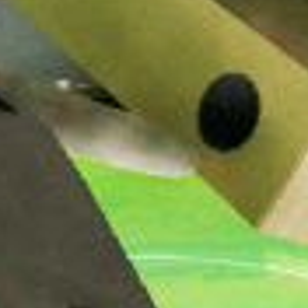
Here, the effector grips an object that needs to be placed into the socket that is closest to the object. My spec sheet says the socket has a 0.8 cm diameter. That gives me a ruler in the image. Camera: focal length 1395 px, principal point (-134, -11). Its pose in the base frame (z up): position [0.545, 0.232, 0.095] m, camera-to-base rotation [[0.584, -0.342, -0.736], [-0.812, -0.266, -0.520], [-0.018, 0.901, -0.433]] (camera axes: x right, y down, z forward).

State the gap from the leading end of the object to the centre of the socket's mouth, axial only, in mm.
1.6
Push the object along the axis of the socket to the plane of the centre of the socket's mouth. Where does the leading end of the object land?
(201, 163)
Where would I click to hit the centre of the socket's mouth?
(228, 112)
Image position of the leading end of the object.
(191, 160)
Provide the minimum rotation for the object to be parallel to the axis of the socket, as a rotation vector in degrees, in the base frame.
[1, 0, 0]
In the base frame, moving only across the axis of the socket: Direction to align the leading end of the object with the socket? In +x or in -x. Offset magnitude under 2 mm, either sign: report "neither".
+x
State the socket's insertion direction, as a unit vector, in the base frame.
[0.00, -1.00, 0.00]
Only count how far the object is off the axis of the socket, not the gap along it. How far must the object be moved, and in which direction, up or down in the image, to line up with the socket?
6.1 mm up
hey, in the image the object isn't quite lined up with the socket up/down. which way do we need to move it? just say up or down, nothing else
up
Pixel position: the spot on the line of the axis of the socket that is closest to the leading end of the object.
(218, 109)
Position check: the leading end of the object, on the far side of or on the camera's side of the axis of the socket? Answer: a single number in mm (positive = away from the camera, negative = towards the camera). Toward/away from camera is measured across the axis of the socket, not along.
+1.5
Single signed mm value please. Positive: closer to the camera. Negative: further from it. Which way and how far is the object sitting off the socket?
-1.5
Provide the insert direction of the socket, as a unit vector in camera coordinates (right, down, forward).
[0.81, 0.27, 0.52]
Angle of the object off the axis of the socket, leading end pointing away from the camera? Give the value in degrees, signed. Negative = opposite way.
0
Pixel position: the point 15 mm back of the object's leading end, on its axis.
(89, 129)
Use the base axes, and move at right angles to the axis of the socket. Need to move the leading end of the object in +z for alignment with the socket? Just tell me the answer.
no
